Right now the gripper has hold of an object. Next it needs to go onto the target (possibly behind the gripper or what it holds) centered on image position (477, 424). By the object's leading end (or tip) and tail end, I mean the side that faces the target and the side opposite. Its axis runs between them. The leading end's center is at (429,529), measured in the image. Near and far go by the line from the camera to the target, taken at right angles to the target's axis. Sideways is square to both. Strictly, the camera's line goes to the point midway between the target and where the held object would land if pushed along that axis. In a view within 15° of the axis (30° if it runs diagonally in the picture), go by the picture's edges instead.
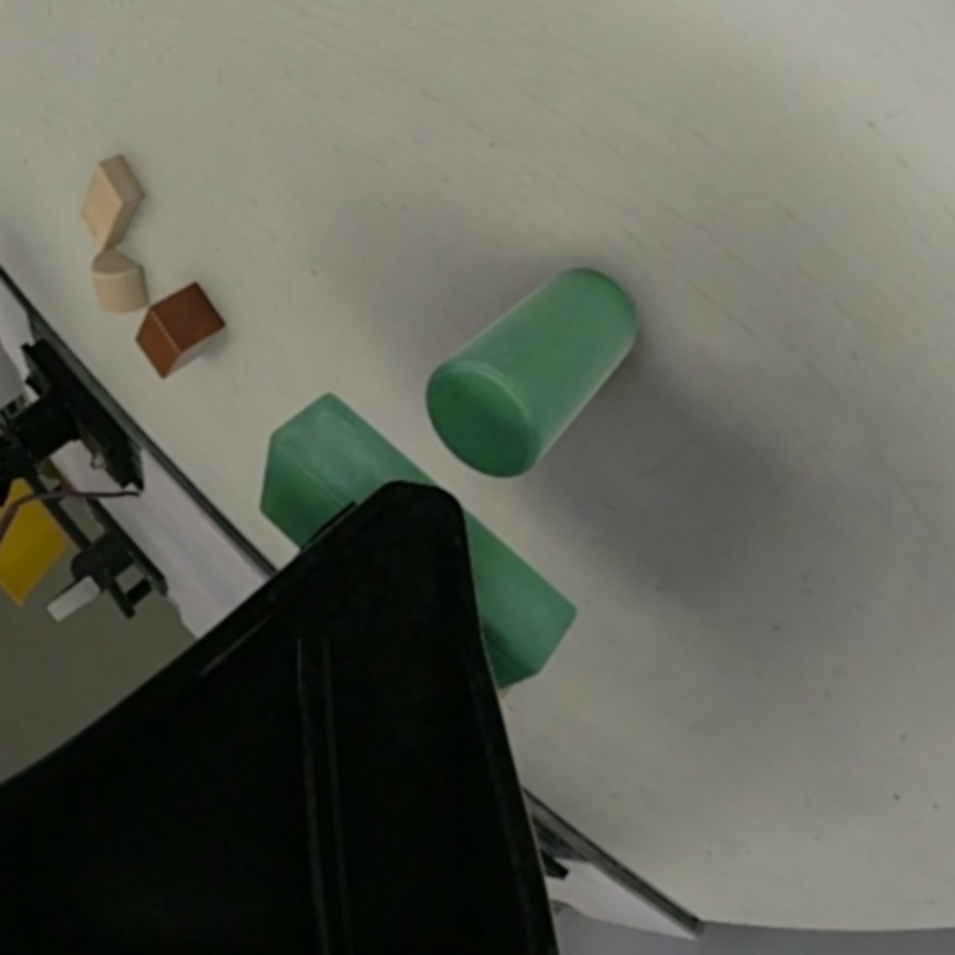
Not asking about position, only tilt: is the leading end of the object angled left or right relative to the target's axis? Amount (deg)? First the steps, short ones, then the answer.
Leading end at (429,529)
10 mm back along its center line: (398,563)
If it were straight, that would be at (398,563)
The difference has a component of 0.3 px right
At about 5.32 px/mm, that's 0.3 / 5.32 = 0.1 mm
Its tail end leans asin(0.1 / 10) = 1° that way, so its leading end points left
So: left, 1 deg
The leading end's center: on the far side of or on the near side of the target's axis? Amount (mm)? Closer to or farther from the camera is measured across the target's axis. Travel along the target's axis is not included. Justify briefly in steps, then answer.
Leading end at (429,529), target at (477,424)
Gap along the axis ≈ 25.8 mm
Pushed straight on, it lands at (498,456)
Its miss has a component of 8.3 px to the far side
Scale that way ≈ 2.99 px/mm
Offset = 8.3 / 2.99 = 2.8 mm
So: far side, 2.8 mm
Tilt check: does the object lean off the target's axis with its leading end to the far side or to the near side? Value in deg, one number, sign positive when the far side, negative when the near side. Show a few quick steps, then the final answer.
Leading end at (429,529)
10 mm back along its center line: (398,563)
If it were straight, that would be at (398,563)
The difference has a component of 0.0 px to the near side
At about 2.38 px/mm, that's 0.0 / 2.38 = 0.0 mm
Its tail end leans asin(0.0 / 10) = 0° that way
So: 0
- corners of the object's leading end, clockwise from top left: (330,385), (584,608), (510,649), (307,466)
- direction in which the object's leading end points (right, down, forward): [0.62, -0.58, 0.53]
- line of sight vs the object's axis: 59 deg
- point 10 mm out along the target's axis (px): (451,449)
